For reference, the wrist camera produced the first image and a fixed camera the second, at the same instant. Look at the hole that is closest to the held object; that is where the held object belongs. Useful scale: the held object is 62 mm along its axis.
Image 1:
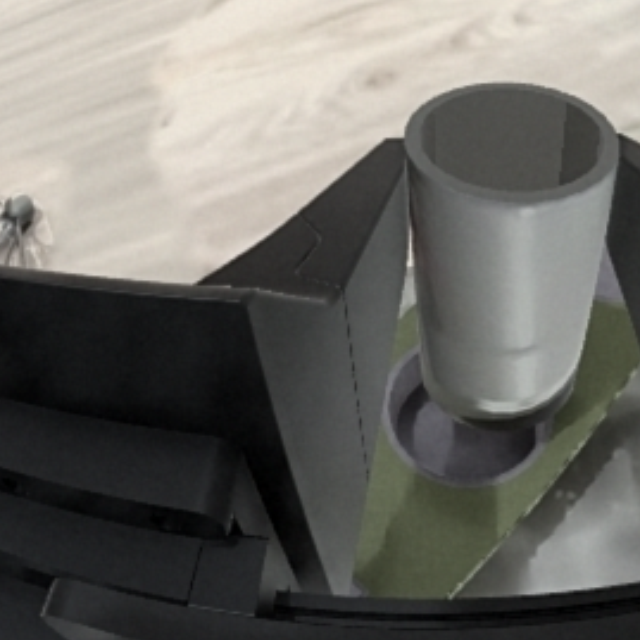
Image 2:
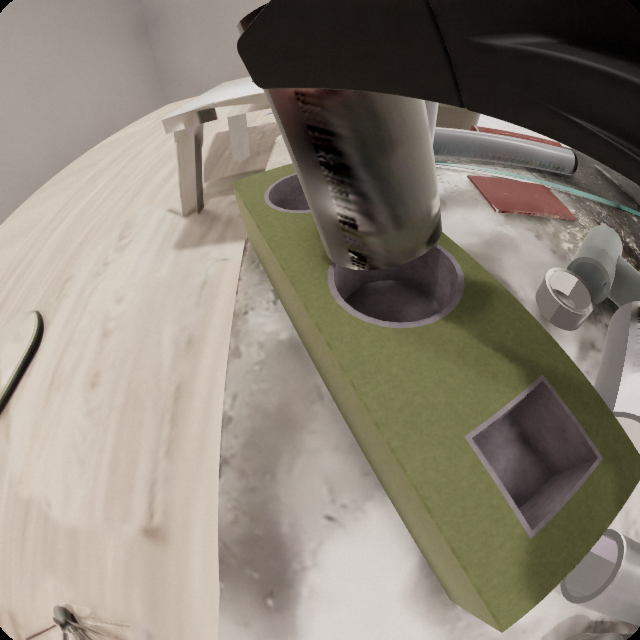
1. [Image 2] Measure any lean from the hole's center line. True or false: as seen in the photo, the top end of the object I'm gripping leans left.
True
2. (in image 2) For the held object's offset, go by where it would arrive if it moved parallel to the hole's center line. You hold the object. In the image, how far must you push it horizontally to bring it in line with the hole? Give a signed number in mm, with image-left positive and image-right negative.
-5.1 mm
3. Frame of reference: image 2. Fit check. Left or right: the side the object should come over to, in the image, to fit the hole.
Right
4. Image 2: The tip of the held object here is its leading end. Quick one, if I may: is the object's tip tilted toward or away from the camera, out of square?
Toward
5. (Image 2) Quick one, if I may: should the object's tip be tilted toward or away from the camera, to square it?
Away
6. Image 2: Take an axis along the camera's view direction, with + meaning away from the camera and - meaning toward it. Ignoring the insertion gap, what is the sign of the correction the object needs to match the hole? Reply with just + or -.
-
